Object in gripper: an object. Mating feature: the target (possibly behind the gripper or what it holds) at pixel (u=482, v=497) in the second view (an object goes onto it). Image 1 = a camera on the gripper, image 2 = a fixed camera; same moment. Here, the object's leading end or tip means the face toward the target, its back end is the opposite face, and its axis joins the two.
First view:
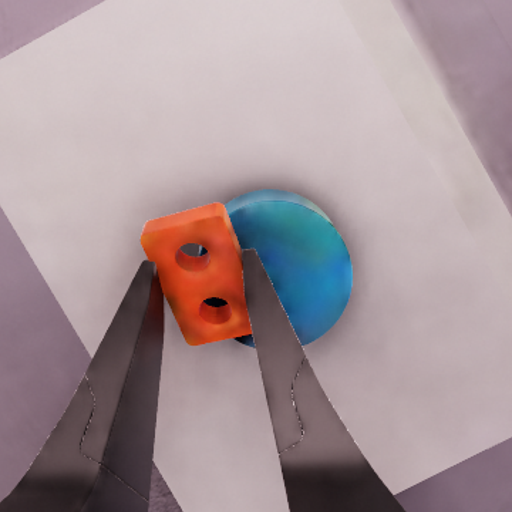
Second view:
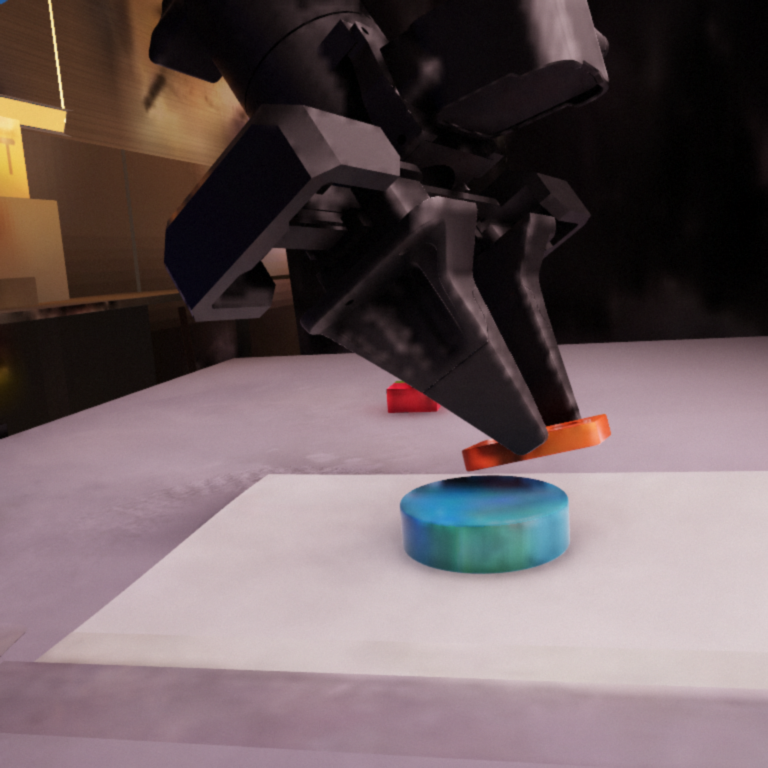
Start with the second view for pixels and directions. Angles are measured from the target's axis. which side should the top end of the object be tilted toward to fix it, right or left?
right
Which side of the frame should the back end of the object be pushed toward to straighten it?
Right
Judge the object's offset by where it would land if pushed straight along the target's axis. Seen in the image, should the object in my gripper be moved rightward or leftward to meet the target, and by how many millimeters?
Leftward, 18.3 mm
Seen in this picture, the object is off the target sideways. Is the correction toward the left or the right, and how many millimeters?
Toward the left, 18.3 mm
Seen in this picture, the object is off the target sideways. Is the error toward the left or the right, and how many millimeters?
Toward the right, 18.3 mm
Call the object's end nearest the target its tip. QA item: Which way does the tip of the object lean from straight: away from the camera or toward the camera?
The tip leans 9° toward the camera.
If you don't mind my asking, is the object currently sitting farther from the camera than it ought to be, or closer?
farther
